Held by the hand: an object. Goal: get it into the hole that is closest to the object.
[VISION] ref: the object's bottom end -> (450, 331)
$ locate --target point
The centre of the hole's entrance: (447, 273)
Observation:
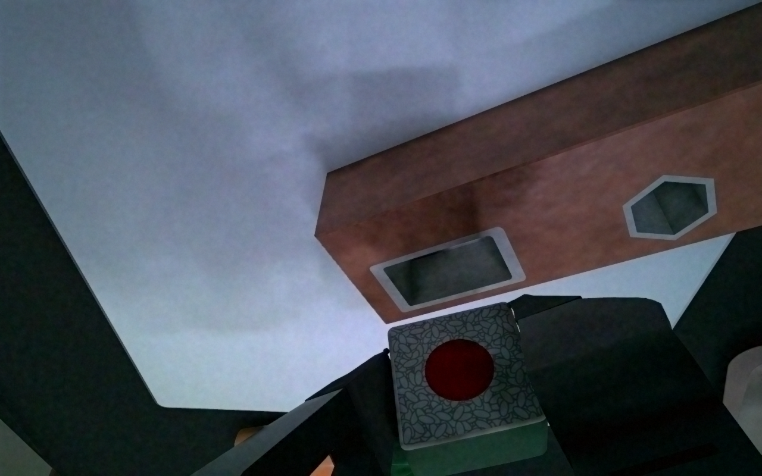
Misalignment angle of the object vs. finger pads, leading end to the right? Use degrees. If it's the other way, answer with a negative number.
-1

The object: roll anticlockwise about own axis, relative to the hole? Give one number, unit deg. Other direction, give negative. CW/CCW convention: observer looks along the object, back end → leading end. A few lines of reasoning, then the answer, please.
Across its leading end, its midline runs from (393, 344) to (509, 318)
Matched to the hole, that would run from (397, 352) to (507, 310)
So it's rolled about 14° clockwise
Final answer: -14

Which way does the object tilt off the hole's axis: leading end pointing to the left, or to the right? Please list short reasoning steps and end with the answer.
Leading end at (450, 331)
30 mm back along its center line: (474, 425)
If it were straight, that would be at (455, 425)
The difference has a component of 18.7 px to the right
At about 3.8 px/mm, that's 18.7 / 3.8 = 4.9 mm
Its back end leans asin(4.9 / 30) = 9° that way, so its leading end points to the left
Final answer: Left

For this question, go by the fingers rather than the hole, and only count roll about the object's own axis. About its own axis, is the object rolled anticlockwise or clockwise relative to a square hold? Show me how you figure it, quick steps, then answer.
Across its leading end, its midline runs from (393, 344) to (509, 318)
Square in the fingers, that would run from (398, 352) to (506, 309)
So it's rolled about 16° clockwise
Final answer: Clockwise

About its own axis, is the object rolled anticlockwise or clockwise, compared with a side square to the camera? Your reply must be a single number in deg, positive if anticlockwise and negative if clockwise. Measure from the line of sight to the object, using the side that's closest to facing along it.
-1
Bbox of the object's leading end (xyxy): [386, 298, 511, 361]
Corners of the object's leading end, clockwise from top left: (386, 326), (508, 298), (511, 336), (399, 361)
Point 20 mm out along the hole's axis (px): (450, 321)
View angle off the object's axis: 57°
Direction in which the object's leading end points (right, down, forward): [-0.12, -0.70, 0.70]

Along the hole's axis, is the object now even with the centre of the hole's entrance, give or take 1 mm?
No
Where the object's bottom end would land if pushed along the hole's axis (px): (447, 273)
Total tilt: 10°
